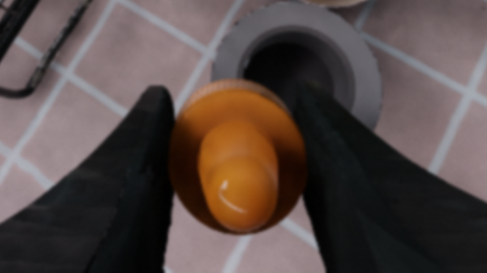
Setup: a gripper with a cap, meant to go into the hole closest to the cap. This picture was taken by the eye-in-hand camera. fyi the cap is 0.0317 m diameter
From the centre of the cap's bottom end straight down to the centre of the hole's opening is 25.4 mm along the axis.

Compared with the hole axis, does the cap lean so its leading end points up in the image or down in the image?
Up
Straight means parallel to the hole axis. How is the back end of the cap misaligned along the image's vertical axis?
Tilted down
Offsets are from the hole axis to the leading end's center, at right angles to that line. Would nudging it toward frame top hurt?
No
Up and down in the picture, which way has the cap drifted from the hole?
Down
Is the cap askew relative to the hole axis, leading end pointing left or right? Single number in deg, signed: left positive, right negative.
1
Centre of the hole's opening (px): (295, 82)
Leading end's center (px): (234, 142)
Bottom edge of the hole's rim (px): (298, 138)
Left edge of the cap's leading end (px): (172, 142)
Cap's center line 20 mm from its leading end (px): (236, 162)
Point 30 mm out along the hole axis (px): (309, 73)
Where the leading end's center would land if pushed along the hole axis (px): (234, 138)
